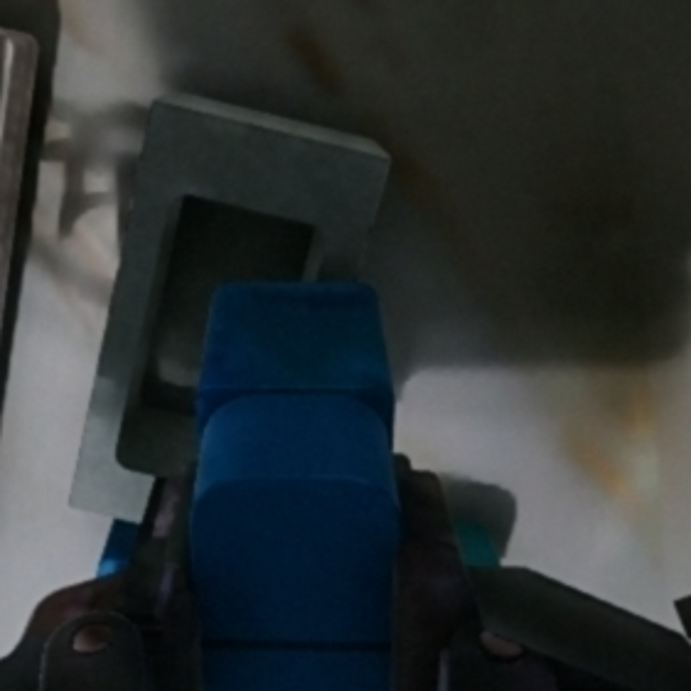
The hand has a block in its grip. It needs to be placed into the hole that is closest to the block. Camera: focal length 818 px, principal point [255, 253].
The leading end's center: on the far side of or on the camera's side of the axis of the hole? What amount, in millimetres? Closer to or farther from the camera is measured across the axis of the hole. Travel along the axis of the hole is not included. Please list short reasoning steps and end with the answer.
Leading end at [295, 420], hole at [216, 352]
Gap along the axis ≈ 10.9 mm
Pushed straight in, it lands at [294, 399]
Its miss has a component of 39.5 px away from the camera
Scale that way ≈ 4.22 px/mm
Offset = 39.5 / 4.22 = 9.4 mm
=> far side, 9.4 mm
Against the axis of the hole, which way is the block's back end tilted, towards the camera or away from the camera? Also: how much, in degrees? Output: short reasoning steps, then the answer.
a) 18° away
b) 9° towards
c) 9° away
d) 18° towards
Leading end at [295, 420]
50 mm back along its center line: [295, 609]
If it were straight, that would be at [300, 567]
The difference has a component of 45.5 px away from the camera
At about 5.74 px/mm, that's 45.5 / 5.74 = 7.9 mm
Its back end leans asin(7.9 / 50) = 9° that way, so its leading end points towards the camera
=> c
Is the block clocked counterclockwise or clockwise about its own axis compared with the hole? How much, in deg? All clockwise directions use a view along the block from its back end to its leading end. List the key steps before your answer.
Across its leading end, its midline runs from [217, 420] to [373, 420]
Matched to the hole, that would run from [219, 403] to [370, 437]
So it's rolled about 15° counterclockwise
=> counterclockwise, 15°
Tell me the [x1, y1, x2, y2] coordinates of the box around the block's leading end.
[211, 281, 378, 541]
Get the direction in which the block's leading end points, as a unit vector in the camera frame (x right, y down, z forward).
[0.04, -0.39, 0.92]
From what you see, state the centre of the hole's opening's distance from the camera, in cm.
18.1 cm
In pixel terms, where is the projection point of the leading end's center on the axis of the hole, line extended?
[212, 371]
